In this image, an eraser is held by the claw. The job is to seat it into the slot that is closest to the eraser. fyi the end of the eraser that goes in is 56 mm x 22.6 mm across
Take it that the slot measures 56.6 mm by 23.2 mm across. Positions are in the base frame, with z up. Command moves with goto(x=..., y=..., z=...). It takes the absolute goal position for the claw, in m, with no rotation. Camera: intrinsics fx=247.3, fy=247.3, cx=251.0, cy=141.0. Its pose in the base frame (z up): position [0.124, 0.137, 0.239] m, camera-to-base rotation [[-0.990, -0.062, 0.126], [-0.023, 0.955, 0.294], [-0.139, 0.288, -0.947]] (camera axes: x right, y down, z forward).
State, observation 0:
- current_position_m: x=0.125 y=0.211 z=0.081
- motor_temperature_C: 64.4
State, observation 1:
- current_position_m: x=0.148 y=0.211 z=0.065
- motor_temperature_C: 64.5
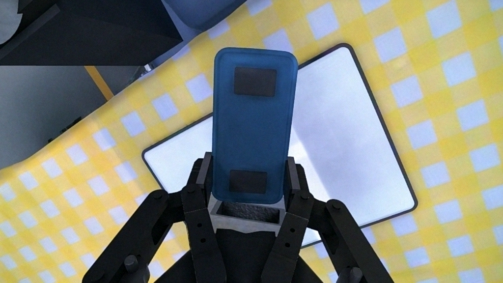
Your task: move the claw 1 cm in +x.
goto(x=0.158, y=0.211, z=0.065)
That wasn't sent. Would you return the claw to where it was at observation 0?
goto(x=0.125, y=0.211, z=0.081)
